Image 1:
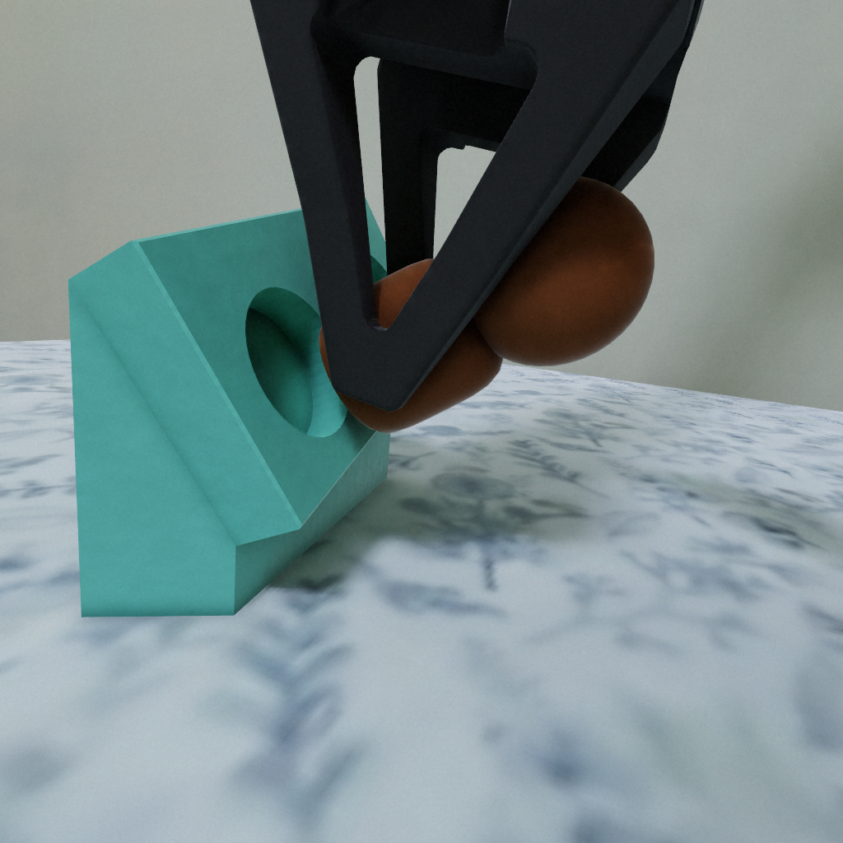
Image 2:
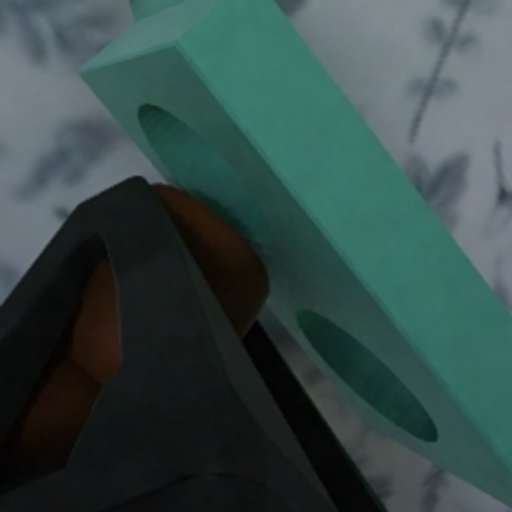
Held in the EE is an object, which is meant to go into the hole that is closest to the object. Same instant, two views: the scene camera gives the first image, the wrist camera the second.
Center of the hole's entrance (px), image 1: (302, 361)
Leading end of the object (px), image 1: (358, 374)
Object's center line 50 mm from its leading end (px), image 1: (562, 269)
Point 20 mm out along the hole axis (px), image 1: (383, 328)
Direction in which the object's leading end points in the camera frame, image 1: [-0.85, 0.38, 0.36]
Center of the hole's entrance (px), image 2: (201, 174)
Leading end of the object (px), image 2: (208, 234)
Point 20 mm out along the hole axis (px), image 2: (118, 257)
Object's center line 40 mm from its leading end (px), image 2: (59, 425)
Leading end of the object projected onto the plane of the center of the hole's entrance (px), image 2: (221, 220)
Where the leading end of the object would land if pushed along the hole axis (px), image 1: (344, 379)

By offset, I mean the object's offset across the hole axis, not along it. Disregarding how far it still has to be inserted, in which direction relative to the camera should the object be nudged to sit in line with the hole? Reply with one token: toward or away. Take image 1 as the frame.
toward

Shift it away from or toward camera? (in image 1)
Toward

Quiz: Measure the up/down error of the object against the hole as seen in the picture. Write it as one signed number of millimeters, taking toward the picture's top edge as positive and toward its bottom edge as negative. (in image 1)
-6.9 mm

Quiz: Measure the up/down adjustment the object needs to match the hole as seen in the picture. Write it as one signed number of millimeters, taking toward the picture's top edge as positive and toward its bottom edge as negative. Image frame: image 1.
+6.9 mm

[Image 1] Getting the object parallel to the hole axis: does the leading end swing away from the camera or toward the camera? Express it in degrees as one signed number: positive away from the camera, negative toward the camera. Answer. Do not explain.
+3

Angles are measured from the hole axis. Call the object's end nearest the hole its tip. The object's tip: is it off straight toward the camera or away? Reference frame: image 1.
Toward, by 3°.

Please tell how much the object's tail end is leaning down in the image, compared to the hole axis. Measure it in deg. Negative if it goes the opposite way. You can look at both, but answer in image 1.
-5

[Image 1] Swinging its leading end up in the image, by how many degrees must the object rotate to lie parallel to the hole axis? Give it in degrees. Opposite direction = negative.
+5
